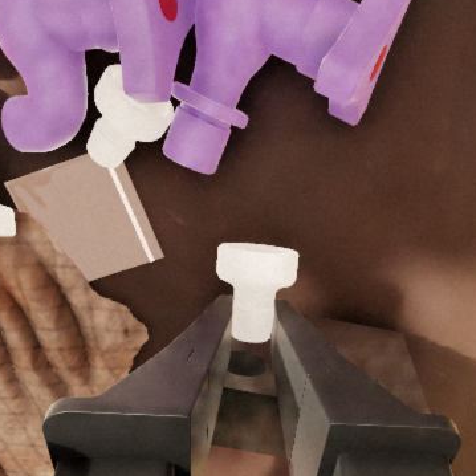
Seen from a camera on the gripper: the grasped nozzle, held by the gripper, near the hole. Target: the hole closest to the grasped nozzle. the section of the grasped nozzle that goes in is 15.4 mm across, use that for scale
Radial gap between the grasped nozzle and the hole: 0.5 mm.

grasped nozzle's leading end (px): [250, 337]
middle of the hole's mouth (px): [243, 363]
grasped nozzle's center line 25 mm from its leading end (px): [258, 259]
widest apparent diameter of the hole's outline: 51 px
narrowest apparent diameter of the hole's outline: 24 px
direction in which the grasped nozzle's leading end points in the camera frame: [-0.10, 0.96, 0.27]
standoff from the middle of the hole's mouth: 9 mm
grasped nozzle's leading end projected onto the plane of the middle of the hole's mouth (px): [246, 363]
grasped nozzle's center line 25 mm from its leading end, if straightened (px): [264, 263]

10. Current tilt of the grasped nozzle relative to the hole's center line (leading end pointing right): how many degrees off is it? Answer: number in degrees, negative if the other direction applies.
+5

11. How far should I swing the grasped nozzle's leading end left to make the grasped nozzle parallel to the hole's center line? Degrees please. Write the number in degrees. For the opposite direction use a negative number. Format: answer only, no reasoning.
+5

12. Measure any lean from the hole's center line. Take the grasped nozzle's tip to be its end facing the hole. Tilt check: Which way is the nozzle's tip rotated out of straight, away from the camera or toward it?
The tip is rotated 10° toward the camera.

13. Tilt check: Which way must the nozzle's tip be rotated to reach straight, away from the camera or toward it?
The tip must be rotated 10° away from the camera.

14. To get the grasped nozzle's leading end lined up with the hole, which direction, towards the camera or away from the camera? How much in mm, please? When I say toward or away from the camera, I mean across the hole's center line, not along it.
0 mm
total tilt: 11°
